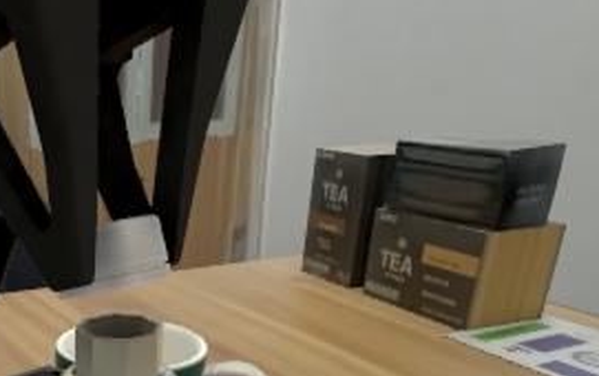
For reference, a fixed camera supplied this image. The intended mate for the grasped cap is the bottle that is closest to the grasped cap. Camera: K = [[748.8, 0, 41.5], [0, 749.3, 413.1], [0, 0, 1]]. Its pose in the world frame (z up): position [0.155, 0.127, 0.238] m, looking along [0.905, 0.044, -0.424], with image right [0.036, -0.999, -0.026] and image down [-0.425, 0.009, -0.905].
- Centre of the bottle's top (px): (119, 326)
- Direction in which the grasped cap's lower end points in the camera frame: [0.20, 0.96, 0.18]
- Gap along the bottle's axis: 10.9 mm
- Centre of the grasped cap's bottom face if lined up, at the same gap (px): (120, 286)
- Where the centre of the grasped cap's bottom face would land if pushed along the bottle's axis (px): (114, 327)

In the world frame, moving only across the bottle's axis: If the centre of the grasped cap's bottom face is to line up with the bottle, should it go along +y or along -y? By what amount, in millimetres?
-y, 1.5 mm

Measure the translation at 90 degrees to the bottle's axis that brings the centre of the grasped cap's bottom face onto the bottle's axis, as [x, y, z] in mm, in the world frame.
[1.0, -1.5, 0.0]

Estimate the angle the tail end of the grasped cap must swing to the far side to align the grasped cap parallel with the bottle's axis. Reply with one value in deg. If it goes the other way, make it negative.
-13

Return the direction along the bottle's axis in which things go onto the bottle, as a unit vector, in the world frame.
[0.00, 0.00, -1.00]

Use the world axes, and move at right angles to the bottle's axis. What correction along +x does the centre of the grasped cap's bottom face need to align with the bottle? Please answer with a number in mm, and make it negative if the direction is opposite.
1.0

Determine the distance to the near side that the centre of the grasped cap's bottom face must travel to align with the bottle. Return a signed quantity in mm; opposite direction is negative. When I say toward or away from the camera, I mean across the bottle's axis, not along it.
-1.1
